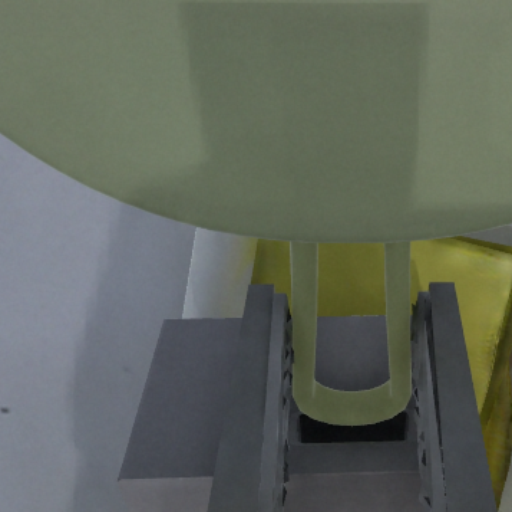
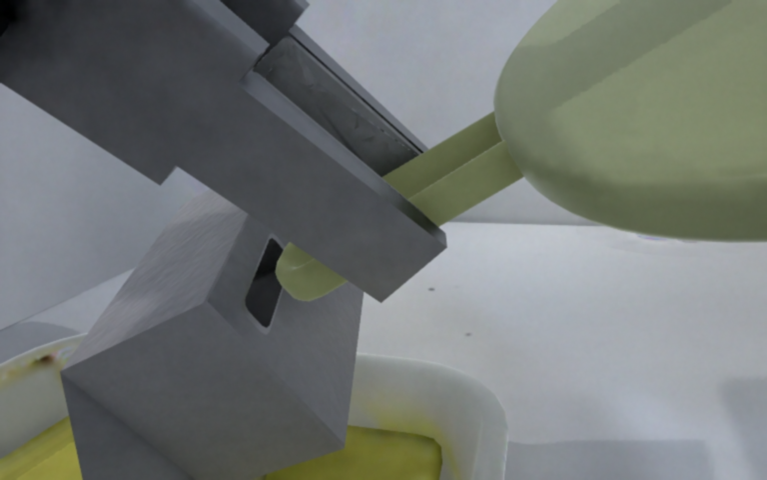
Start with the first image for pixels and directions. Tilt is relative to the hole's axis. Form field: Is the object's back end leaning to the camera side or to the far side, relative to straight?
The back end leans 5° to the camera side.
